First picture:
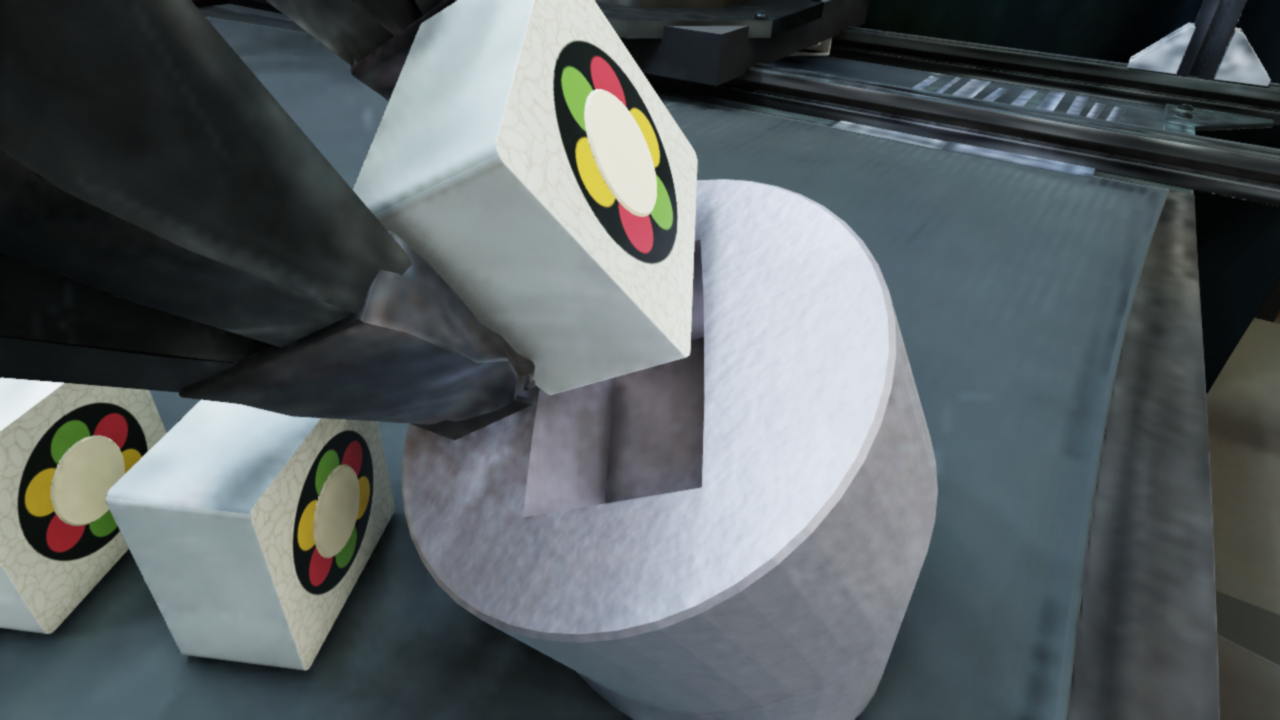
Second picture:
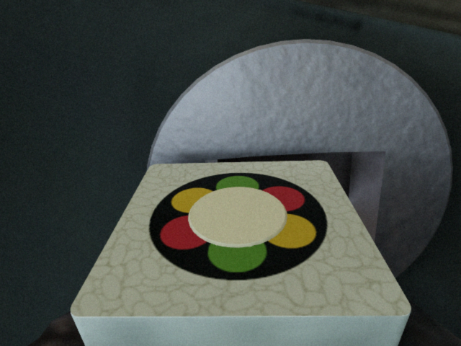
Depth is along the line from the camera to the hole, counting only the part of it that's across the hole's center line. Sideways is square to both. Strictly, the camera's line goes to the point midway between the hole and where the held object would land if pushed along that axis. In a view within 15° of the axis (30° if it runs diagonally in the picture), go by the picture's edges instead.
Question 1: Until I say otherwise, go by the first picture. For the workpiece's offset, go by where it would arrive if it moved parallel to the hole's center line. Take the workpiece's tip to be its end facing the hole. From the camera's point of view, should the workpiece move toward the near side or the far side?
Toward the near side.
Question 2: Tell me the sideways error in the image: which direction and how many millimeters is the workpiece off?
Right, 9.4 mm
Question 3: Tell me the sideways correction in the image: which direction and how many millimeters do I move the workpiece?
Left, 9.4 mm
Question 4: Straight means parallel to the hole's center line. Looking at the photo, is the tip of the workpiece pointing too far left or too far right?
It's pointing too far right.
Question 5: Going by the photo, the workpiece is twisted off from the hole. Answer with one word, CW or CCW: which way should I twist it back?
CCW
